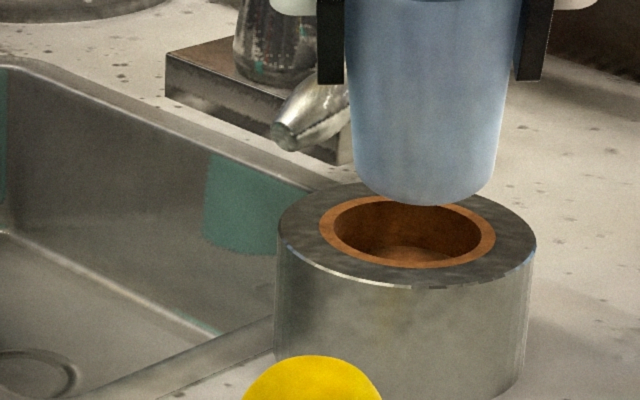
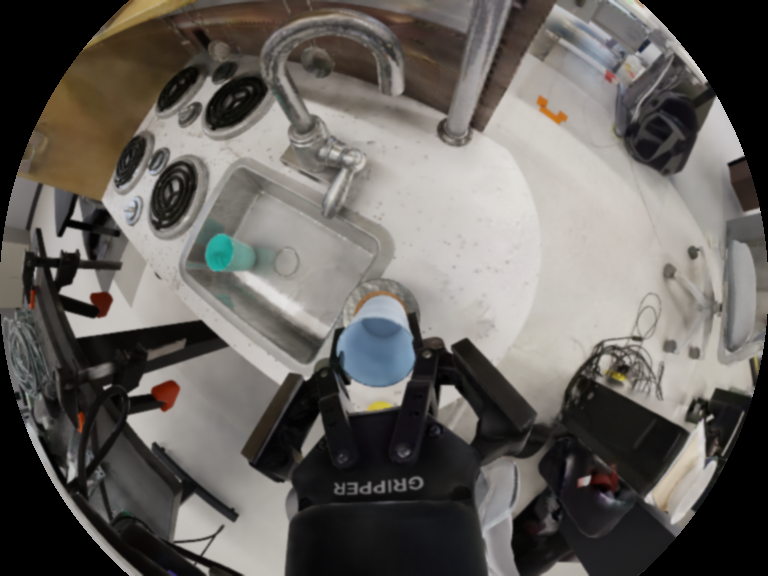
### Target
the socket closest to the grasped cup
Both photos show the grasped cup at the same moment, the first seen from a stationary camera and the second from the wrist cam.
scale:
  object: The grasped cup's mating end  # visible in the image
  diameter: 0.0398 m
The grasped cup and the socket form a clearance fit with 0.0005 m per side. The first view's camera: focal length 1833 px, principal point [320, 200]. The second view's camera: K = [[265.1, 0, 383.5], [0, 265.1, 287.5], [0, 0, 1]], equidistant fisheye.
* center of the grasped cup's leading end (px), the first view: [423, 165]
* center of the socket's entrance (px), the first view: [407, 230]
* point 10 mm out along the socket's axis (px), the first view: [409, 196]
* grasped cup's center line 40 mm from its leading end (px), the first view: [429, 39]
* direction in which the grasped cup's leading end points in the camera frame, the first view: [0.00, 0.80, 0.61]
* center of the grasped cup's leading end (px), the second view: [382, 317]
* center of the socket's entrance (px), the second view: [380, 317]
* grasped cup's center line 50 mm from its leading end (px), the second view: [378, 342]
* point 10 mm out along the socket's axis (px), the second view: [380, 318]
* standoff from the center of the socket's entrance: 18.6 mm
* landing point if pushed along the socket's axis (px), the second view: [383, 315]
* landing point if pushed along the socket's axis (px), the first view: [418, 228]
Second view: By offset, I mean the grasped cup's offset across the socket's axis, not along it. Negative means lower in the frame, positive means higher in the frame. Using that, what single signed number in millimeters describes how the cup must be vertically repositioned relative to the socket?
-2.4 mm
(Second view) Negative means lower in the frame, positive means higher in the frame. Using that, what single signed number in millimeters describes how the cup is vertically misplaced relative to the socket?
+2.4 mm
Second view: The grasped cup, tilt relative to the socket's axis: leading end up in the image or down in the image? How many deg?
up, 14°
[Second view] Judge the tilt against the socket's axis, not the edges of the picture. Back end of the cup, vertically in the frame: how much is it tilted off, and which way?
14°, down
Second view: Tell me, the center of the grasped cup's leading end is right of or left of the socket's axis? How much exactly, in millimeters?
right, 2.8 mm
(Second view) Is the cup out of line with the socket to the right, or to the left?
right
